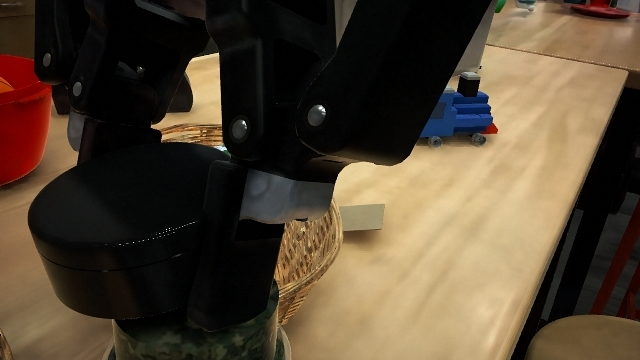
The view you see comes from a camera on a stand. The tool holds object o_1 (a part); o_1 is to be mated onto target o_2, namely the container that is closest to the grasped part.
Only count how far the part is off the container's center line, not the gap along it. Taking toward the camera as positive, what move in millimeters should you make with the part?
9.0 mm
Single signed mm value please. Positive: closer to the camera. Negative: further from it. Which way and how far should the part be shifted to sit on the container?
9.0
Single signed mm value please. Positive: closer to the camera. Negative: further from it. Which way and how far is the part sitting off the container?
-9.0
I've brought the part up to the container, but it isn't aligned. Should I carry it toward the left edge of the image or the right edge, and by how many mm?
The right edge, 9.8 mm
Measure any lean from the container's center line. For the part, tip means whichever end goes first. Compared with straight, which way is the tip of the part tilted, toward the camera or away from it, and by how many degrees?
Away from the camera, 2°
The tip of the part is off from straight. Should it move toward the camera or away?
toward
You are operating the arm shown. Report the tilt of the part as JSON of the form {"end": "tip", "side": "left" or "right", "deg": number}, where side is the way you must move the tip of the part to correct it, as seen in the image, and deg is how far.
{"end": "tip", "side": "left", "deg": 9}
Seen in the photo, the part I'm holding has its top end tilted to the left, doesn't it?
Yes
